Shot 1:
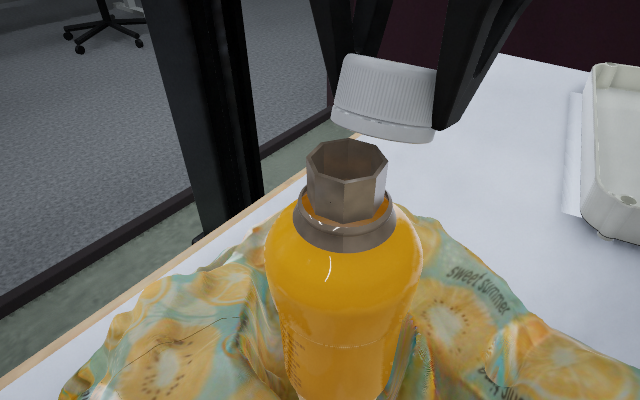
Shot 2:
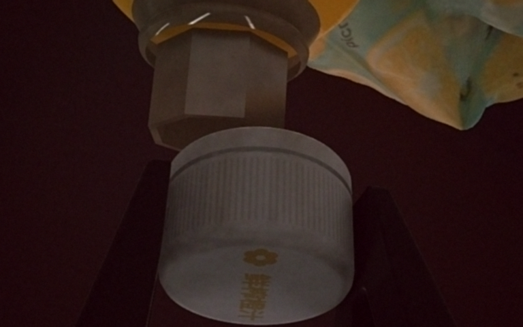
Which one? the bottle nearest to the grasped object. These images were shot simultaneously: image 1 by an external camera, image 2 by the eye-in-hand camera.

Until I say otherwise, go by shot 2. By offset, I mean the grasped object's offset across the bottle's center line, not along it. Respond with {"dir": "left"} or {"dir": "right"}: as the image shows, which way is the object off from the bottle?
{"dir": "right"}
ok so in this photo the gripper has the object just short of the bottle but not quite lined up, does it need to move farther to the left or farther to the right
farther to the left
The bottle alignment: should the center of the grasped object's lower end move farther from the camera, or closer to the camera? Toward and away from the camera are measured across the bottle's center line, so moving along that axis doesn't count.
farther
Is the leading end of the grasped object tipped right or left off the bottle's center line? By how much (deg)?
0.6° left
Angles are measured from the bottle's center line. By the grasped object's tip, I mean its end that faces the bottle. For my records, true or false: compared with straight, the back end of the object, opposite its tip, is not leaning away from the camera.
True
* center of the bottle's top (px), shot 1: (347, 158)
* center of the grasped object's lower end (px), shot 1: (380, 129)
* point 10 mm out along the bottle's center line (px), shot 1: (348, 130)
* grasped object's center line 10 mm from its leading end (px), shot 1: (389, 95)
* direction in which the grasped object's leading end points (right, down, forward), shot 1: [-0.18, 0.91, 0.37]
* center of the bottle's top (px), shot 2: (217, 139)
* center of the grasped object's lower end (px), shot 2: (258, 185)
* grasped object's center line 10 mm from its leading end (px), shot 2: (257, 236)
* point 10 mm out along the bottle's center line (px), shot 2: (212, 191)
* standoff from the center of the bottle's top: 0.0098 m
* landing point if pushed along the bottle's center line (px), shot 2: (262, 131)
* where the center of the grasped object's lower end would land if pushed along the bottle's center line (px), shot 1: (378, 156)
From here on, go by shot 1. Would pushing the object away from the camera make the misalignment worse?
Yes
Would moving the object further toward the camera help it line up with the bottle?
Yes
